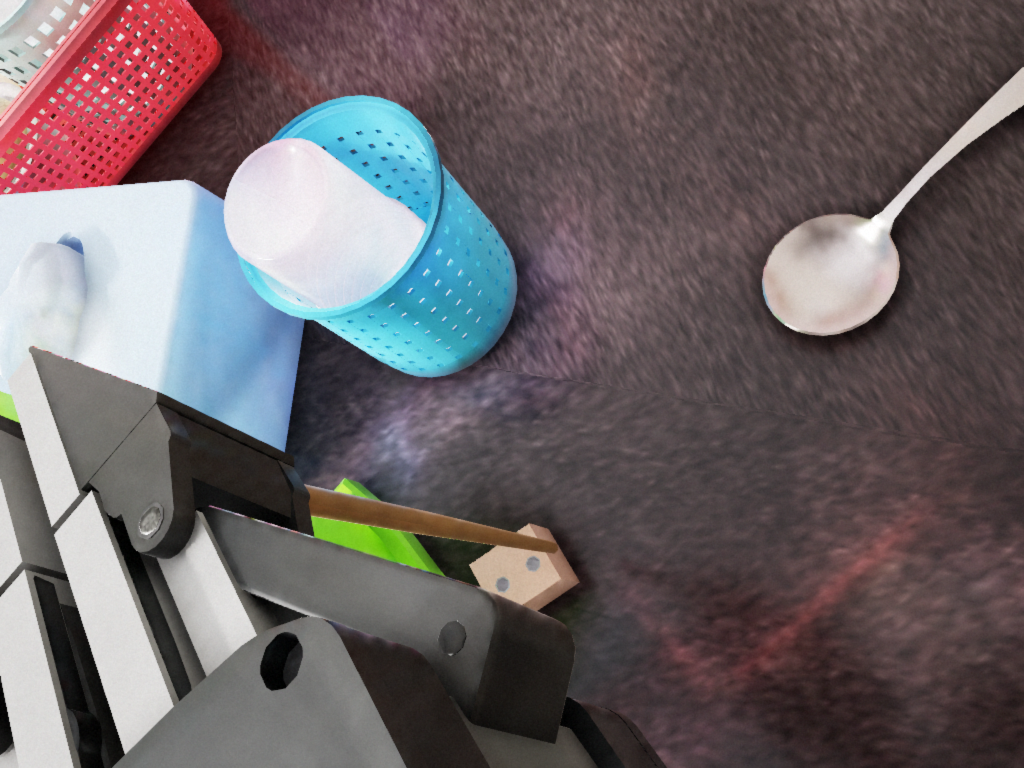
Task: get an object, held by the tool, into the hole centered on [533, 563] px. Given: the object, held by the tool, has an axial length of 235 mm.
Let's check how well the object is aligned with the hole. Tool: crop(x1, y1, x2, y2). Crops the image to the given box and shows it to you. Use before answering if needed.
crop(520, 460, 660, 600)
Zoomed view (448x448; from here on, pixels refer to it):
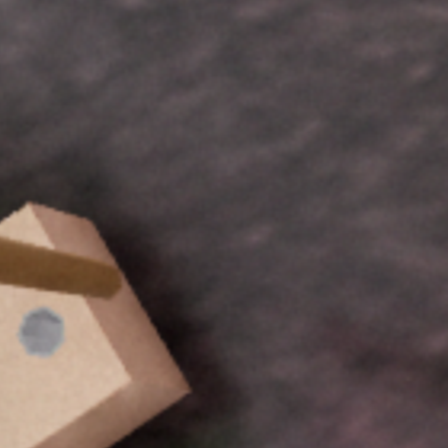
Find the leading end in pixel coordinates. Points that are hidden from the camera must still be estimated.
[104, 281]
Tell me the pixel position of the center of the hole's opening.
[41, 332]
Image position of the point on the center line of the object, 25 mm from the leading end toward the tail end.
[28, 266]
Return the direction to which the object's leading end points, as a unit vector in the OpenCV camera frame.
[0.37, 0.22, 0.90]
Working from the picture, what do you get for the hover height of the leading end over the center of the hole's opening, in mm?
25 mm
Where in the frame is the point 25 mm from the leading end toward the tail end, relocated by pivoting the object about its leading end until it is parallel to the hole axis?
[30, 262]
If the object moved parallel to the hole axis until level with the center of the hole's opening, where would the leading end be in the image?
[170, 298]
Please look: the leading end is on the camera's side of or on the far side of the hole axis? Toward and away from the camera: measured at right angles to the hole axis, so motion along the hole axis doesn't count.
Camera's side
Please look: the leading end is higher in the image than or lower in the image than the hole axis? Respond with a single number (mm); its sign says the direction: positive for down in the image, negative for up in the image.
-8
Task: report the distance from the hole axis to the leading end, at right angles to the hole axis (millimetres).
18 mm
